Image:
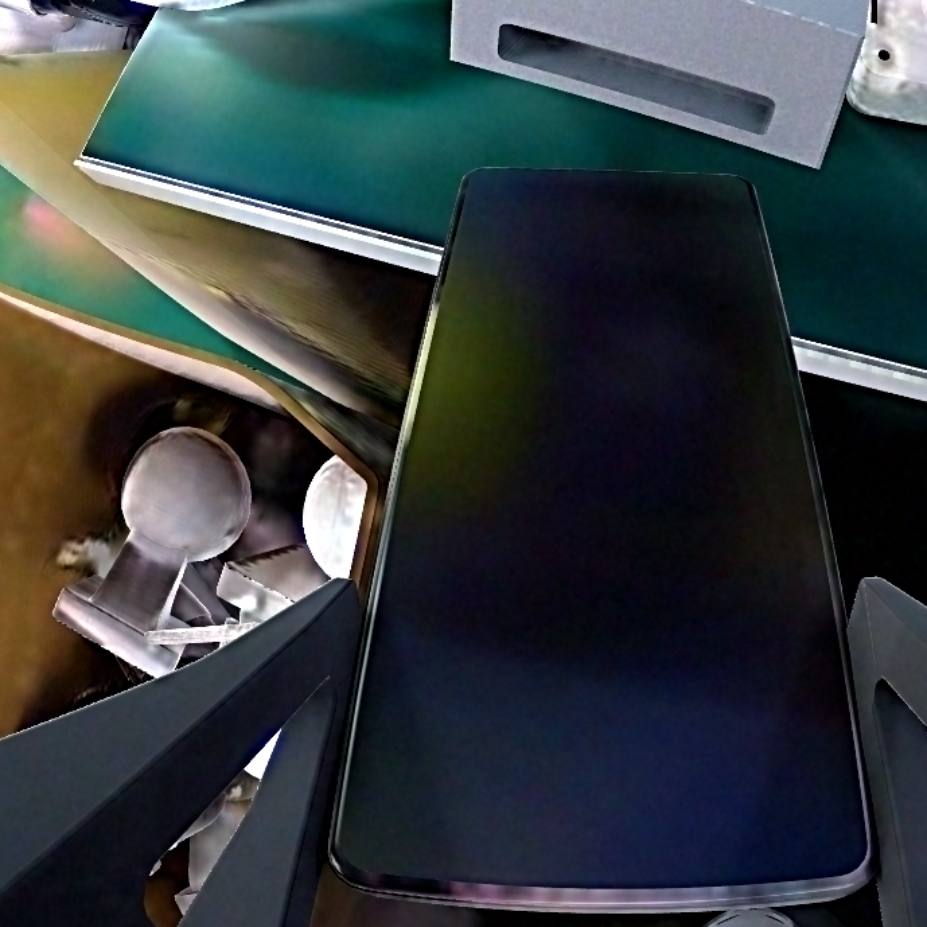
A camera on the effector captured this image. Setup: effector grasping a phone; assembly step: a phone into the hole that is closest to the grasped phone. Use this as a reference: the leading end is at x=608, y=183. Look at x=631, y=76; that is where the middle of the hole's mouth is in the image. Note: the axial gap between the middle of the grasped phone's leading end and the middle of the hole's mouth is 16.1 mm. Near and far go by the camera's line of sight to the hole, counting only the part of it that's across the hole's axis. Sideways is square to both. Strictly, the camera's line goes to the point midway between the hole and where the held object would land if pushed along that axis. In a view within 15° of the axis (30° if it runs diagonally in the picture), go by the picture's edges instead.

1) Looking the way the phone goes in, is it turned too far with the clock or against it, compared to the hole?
Against it
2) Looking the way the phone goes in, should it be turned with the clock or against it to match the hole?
With it
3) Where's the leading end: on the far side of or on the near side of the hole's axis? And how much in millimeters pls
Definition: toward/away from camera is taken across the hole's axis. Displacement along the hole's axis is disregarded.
19.5 mm to the far side
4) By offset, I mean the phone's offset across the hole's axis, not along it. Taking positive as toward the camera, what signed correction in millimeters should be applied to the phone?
+19.5 mm
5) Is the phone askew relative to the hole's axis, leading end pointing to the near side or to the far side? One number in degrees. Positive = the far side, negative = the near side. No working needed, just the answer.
+9
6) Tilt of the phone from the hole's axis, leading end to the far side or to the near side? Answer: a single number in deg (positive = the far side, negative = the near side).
+9
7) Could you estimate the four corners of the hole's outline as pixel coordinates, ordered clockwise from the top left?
x=499, y=21, x=777, y=100, x=766, y=137, x=497, y=58
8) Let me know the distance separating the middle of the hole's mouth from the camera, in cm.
20.3 cm
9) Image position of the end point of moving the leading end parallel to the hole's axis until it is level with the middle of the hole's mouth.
x=628, y=150
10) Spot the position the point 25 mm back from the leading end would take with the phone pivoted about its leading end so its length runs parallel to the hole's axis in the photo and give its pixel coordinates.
x=572, y=243
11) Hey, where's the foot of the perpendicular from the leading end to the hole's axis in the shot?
x=610, y=105
